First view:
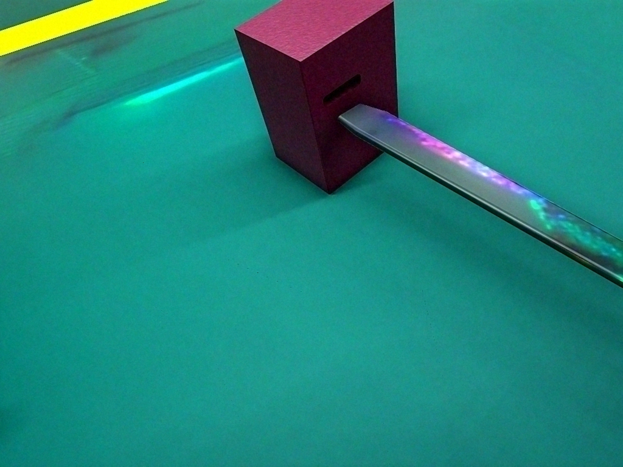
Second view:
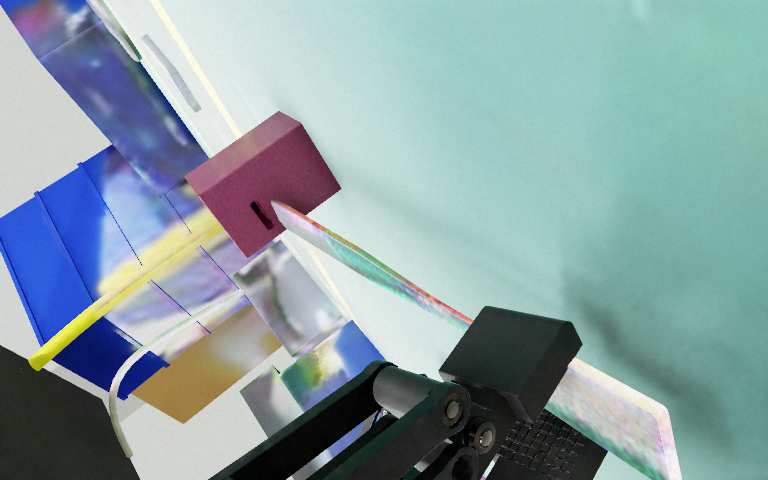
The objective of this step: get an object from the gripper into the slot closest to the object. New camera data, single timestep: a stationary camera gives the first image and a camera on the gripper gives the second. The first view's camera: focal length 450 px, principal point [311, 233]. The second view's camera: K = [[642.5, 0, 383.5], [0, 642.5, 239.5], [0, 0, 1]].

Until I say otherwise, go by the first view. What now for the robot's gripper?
Tilt the object's rear end 6 degrees towards the camera, pivoting on its leading end. Roll it 10 degrees counterclockwise, as seen from its rear end. Move the object 4.2 mm up in the image and 3.7 mm towards the camera. Then slide it straight in.

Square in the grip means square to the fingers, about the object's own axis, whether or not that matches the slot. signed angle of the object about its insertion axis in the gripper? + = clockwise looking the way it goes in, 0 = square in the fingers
+11°

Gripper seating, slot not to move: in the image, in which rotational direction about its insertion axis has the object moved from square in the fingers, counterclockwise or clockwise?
Clockwise
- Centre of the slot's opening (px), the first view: [342, 90]
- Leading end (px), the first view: [349, 112]
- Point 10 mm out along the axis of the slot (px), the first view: [368, 103]
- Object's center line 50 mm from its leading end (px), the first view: [509, 201]
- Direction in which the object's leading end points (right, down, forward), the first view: [-0.70, -0.54, 0.48]
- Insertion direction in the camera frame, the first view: [-0.64, -0.52, 0.56]
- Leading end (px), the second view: [276, 210]
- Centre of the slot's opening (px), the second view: [262, 215]
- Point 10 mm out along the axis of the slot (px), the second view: [269, 223]
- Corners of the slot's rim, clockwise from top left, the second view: [249, 204], [256, 199], [275, 225], [268, 231]
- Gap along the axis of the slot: 2.8 mm
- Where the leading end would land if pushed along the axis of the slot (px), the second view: [274, 208]
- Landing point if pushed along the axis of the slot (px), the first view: [343, 108]
